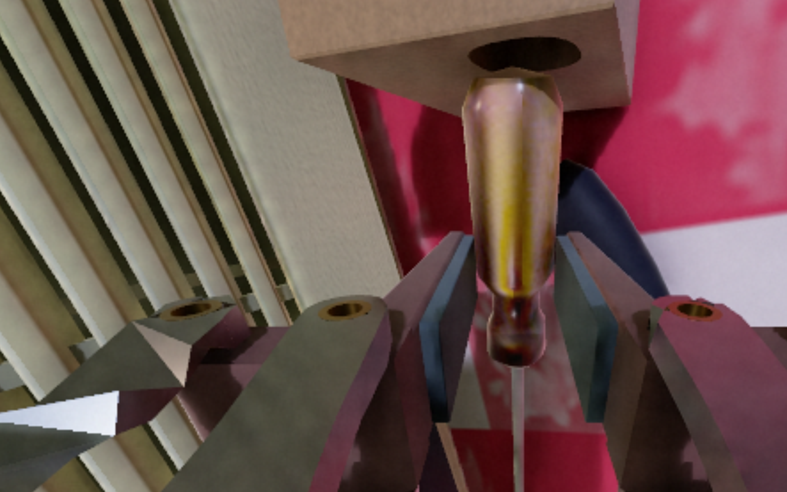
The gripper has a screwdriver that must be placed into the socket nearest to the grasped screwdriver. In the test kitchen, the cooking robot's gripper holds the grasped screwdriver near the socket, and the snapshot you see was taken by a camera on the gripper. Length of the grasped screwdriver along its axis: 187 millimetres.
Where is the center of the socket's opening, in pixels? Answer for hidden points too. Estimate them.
[525, 57]
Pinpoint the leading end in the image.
[512, 66]
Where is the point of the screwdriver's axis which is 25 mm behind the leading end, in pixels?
[514, 185]
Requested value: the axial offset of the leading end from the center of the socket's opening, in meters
0.001
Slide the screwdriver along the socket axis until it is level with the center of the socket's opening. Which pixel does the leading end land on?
[512, 60]
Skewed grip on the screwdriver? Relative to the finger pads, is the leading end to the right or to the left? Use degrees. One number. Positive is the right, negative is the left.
-1
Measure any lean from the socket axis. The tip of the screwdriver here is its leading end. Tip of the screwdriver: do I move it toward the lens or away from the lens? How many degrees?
Away from the lens, 13°
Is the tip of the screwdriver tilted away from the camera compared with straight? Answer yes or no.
no
